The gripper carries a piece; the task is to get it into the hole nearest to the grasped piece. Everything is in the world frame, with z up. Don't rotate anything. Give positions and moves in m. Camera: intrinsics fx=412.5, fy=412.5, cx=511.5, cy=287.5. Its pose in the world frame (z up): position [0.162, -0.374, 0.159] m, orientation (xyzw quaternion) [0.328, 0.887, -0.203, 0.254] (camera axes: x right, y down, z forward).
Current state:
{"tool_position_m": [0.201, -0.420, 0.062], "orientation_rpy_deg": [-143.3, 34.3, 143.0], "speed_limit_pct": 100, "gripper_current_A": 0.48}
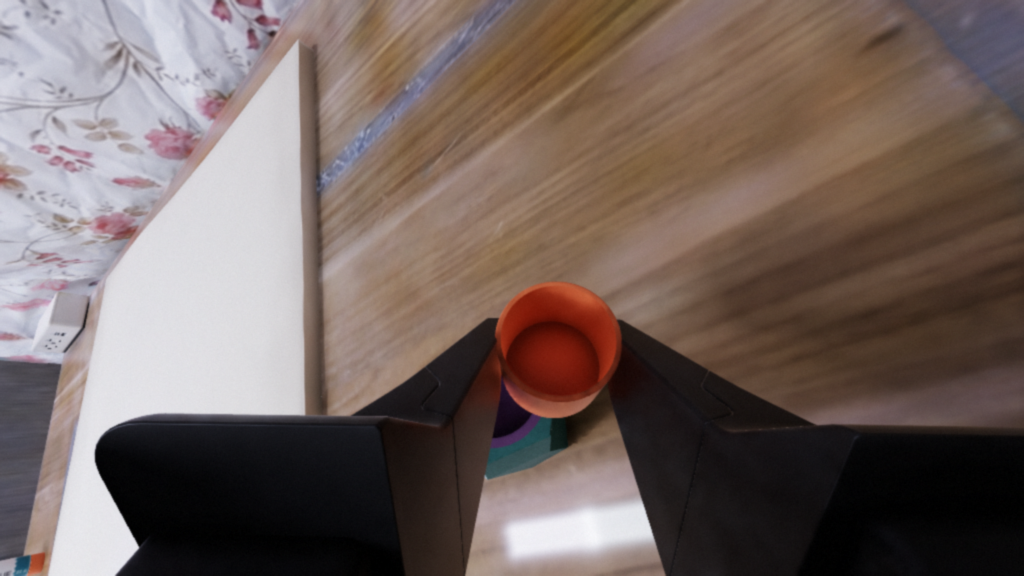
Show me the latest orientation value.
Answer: [-143.3, 34.3, 143.0]
